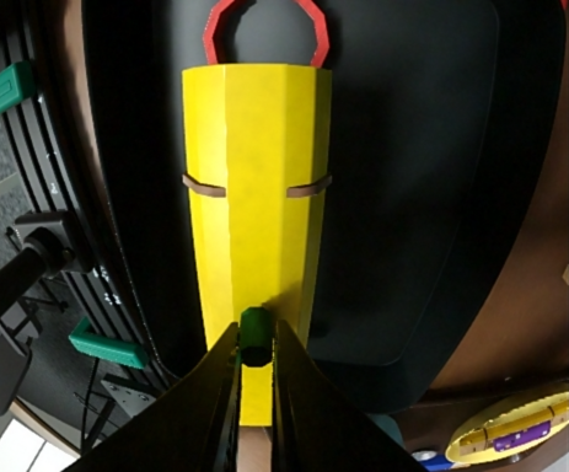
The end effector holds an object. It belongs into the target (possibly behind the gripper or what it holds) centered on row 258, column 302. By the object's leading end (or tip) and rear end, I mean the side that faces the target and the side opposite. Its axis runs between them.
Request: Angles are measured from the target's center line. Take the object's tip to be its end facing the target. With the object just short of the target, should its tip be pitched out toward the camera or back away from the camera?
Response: Out toward the camera

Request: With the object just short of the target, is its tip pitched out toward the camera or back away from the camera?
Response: Back away from the camera

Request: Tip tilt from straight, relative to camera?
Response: 7° away from the camera.

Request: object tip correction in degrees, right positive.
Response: 11

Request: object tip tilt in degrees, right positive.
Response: -11

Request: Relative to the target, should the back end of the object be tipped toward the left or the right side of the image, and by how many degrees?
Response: Toward the left side, 11 degrees

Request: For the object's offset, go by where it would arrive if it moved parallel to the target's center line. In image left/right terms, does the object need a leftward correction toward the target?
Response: No

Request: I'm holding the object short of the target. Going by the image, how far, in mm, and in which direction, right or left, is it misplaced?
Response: 15.1 mm, left

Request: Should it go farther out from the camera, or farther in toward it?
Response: Farther in toward the camera, 2.9 mm.

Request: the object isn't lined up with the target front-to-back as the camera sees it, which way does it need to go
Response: forward, toward the camera
